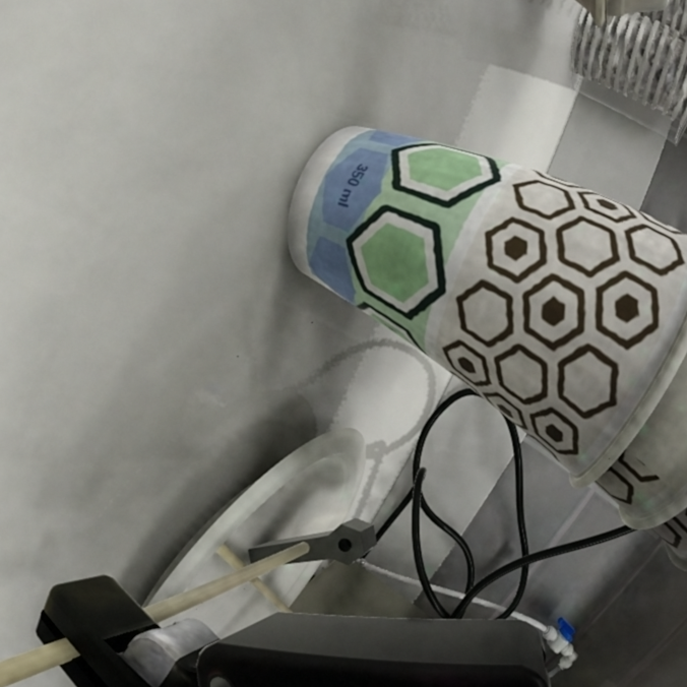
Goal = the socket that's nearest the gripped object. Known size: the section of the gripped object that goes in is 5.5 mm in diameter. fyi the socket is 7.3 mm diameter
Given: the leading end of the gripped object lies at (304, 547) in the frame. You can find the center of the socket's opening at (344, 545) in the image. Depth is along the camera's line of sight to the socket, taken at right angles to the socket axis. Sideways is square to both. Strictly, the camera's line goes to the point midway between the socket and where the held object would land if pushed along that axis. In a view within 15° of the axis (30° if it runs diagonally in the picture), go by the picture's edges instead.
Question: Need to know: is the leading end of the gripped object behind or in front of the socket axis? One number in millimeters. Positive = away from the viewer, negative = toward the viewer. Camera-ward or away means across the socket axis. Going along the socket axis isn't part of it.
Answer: 8.9
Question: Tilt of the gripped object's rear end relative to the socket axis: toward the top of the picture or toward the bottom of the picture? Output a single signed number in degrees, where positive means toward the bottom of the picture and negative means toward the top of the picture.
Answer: 0
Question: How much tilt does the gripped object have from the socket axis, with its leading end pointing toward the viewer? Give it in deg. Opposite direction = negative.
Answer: 0
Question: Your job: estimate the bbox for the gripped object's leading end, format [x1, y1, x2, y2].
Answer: [299, 541, 309, 553]
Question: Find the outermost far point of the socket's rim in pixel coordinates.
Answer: (338, 547)
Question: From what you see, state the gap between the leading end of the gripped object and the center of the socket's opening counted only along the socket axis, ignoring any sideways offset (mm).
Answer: 28.1
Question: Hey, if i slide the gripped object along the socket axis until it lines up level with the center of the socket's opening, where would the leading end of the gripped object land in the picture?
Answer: (324, 538)
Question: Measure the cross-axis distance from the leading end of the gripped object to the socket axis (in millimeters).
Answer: 11.9
